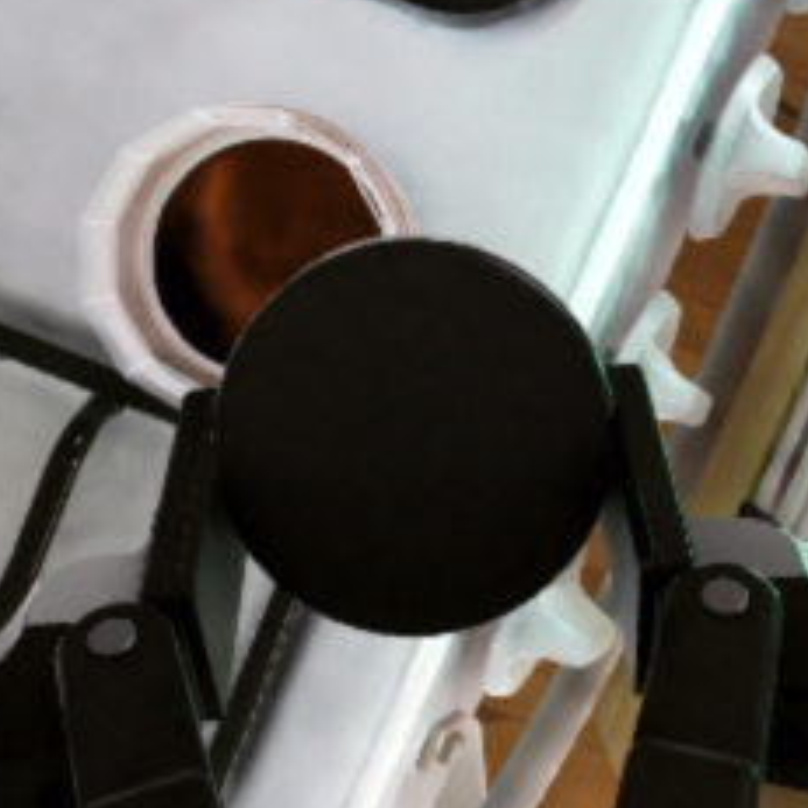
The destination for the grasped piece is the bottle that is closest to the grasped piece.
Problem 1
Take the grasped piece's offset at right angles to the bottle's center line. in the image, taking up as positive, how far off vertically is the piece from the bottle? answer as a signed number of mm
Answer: -20.3 mm
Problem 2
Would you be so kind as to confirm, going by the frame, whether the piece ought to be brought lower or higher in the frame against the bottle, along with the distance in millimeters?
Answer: Higher, 20.3 mm
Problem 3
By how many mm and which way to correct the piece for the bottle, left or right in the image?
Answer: 24.3 mm left
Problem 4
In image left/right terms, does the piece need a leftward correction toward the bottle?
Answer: Yes
